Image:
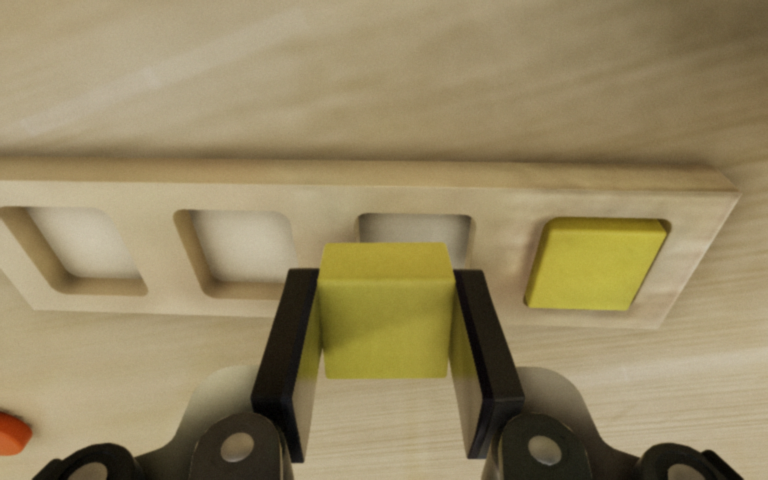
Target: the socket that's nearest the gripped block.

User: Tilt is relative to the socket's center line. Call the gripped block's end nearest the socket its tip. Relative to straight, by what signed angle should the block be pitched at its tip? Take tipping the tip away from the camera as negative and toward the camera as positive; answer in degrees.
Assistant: +10.3°

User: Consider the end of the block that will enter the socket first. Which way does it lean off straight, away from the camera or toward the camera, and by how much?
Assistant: Away from the camera, 10.3°

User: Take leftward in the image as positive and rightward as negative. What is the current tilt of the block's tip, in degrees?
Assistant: 3.4°

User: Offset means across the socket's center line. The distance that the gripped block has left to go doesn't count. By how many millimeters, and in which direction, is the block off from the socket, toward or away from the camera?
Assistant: 2.4 mm toward the camera

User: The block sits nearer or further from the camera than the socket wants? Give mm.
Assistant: Nearer, 2.4 mm.

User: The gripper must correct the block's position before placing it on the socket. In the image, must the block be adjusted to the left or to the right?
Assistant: To the right

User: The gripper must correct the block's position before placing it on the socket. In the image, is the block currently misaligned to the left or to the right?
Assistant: To the left

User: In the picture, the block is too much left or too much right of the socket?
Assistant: Too much left
